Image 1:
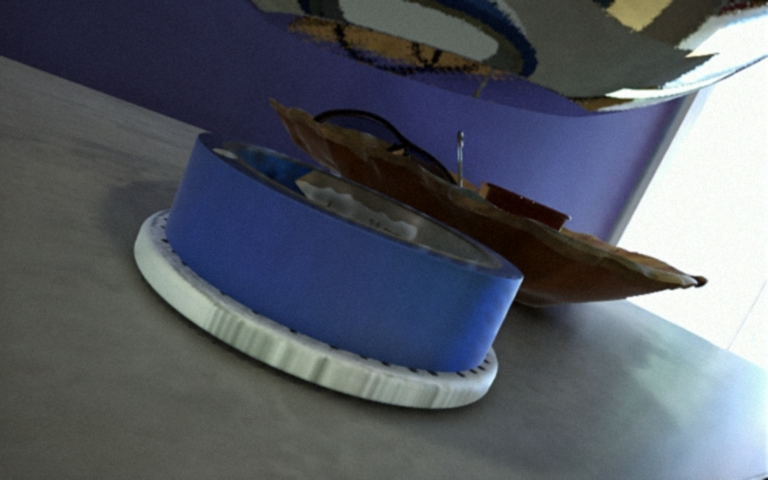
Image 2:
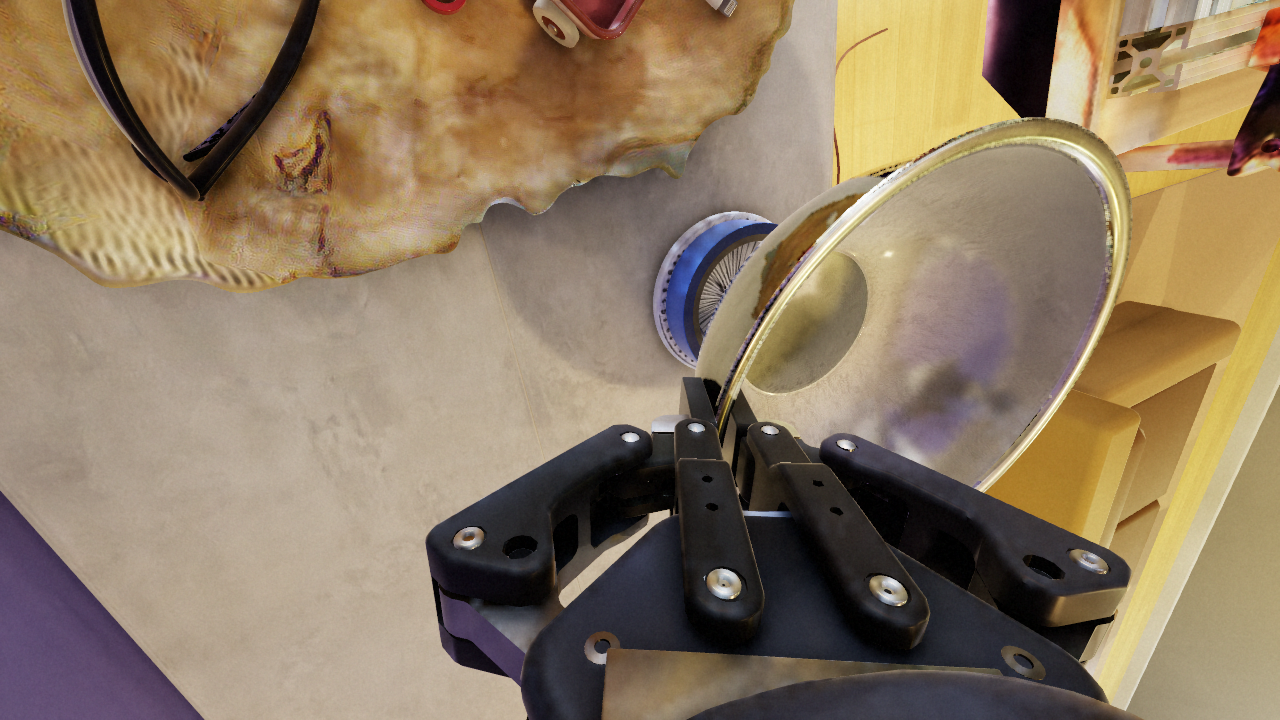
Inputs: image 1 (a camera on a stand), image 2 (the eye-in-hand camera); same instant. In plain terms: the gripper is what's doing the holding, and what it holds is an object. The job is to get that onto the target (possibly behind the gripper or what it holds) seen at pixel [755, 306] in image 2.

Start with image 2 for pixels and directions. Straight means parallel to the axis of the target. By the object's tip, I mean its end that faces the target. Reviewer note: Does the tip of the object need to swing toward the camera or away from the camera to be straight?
The tip needs to swing 3° away from the camera.

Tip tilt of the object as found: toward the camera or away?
As found, the tip is tilted 3° toward the camera.

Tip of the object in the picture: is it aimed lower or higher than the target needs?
higher

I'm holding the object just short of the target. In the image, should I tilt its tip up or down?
Down

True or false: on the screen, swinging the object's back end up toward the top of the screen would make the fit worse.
False

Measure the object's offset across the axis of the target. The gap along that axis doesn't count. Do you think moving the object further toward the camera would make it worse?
No
